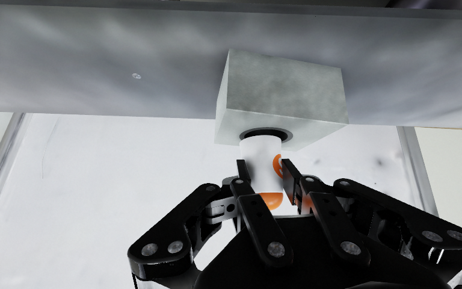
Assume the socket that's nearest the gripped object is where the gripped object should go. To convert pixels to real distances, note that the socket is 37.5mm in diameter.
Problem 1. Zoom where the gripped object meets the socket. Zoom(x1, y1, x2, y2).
zoom(200, 100, 330, 230)
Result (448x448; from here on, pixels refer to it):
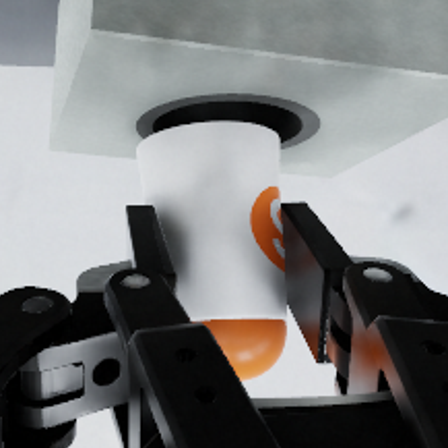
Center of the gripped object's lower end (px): [206, 147]
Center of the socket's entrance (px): [226, 128]
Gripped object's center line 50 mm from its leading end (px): [224, 349]
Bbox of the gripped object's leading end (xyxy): [136, 121, 279, 168]
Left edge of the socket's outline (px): [152, 129]
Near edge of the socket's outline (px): [227, 100]
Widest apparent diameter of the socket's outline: 151 px
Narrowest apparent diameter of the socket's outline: 51 px
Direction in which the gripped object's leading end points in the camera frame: [-0.03, -0.95, 0.32]
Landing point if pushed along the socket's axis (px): [206, 133]
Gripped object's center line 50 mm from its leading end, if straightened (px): [207, 349]
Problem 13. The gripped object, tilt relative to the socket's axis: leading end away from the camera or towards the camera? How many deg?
Away, 0.5°
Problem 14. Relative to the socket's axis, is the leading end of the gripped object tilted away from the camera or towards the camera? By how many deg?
Away, 0.5°
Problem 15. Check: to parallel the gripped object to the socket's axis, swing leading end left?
No
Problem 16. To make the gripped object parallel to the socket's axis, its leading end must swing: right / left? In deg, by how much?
Right, 4.5°
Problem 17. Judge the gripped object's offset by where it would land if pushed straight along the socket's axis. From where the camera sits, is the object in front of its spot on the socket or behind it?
behind
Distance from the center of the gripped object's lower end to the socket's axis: 6 mm
